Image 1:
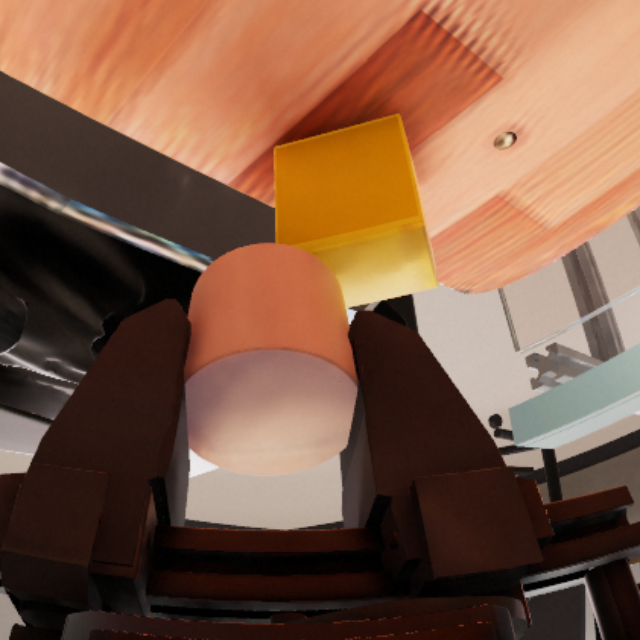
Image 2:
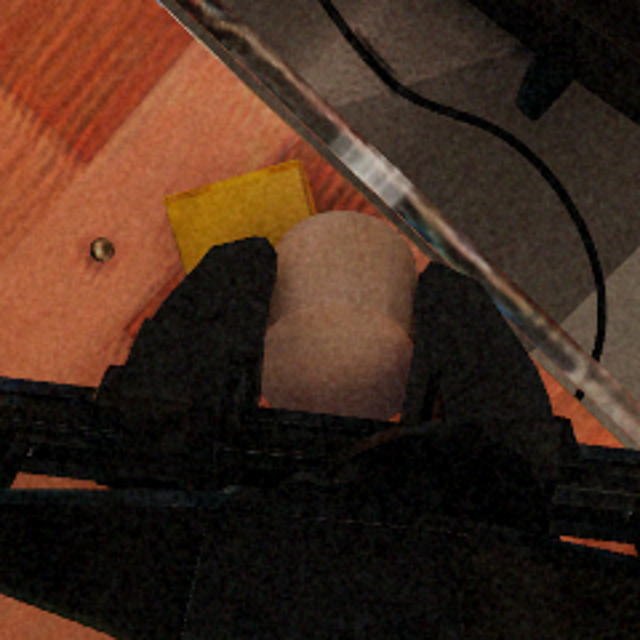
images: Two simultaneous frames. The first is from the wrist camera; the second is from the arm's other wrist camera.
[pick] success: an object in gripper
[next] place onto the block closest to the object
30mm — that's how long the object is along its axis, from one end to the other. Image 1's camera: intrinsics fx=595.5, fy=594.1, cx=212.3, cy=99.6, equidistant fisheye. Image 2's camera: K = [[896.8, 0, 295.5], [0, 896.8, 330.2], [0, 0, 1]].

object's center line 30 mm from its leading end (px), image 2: [336, 371]

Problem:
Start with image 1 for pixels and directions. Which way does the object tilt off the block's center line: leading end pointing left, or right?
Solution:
left

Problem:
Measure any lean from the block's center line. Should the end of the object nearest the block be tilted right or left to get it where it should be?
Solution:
right

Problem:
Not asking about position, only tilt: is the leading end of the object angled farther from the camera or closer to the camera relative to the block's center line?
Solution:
farther

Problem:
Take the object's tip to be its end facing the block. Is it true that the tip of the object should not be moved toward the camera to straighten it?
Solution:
No
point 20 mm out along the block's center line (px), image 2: [237, 254]

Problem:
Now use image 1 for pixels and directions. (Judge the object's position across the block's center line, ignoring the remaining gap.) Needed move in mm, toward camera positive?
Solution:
-5.5 mm

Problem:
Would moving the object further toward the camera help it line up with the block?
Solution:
No
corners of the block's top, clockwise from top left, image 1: [273, 255], [424, 221], [440, 289], [313, 316]
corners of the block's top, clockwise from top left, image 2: [160, 197], [298, 158], [334, 290], [199, 326]
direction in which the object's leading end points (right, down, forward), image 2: [0.08, -0.60, 0.80]
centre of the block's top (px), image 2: [247, 244]
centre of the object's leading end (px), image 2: [342, 274]
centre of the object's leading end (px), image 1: [267, 307]
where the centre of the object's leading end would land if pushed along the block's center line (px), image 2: [342, 268]
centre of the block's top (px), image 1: [363, 274]
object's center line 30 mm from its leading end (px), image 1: [268, 419]

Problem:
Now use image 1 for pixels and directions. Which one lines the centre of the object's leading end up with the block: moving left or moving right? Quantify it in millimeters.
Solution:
right, 19.4 mm
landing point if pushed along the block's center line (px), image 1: [267, 268]
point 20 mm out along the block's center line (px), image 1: [373, 364]
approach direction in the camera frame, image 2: [0.04, -0.19, 0.98]
